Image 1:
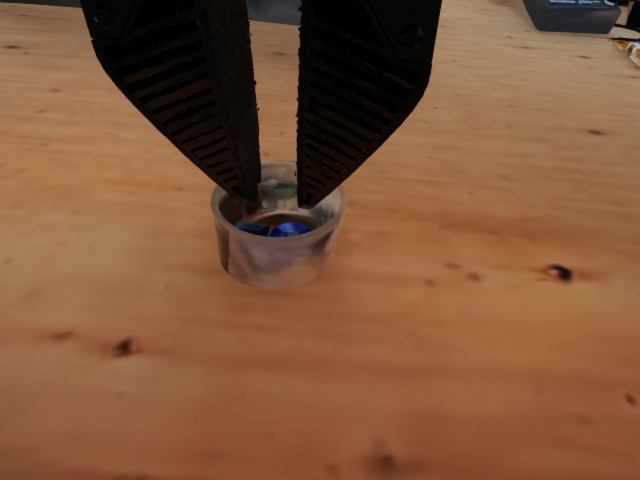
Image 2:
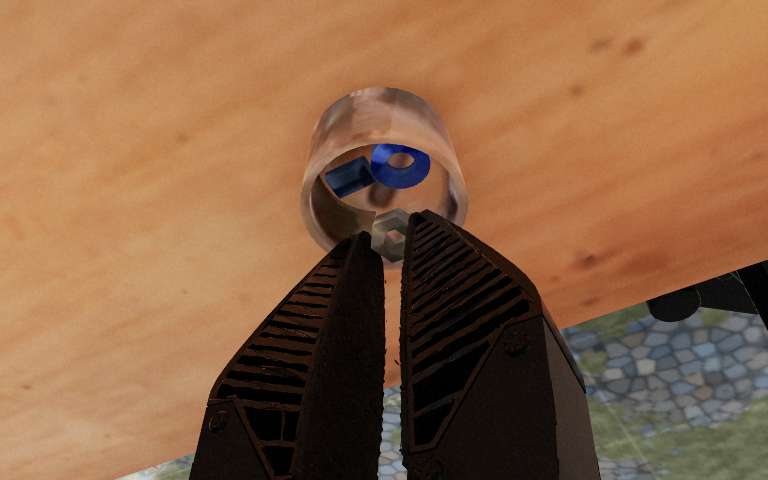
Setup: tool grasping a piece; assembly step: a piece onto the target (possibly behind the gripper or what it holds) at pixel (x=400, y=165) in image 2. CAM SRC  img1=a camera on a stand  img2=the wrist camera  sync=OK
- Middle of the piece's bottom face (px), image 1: (279, 201)
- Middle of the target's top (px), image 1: (292, 237)
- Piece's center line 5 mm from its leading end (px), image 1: (279, 186)
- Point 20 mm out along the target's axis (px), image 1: (293, 189)
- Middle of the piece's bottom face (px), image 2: (397, 230)
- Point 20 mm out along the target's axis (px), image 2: (400, 214)
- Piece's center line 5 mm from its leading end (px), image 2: (394, 240)
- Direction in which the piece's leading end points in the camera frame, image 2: [0.17, -0.48, 0.86]
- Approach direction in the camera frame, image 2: [0.02, -0.68, 0.74]
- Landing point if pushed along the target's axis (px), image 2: (397, 184)
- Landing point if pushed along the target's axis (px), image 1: (279, 247)

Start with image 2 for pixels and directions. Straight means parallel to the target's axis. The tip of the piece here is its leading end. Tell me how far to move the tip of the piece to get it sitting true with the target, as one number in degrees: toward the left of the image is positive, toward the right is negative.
9°

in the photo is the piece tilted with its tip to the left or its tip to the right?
right

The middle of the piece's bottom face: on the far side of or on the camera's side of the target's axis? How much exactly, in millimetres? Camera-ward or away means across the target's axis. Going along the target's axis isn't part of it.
Far side, 6.4 mm

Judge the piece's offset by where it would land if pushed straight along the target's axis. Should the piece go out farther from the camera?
No

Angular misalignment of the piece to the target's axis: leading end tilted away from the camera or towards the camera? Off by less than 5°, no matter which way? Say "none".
Away
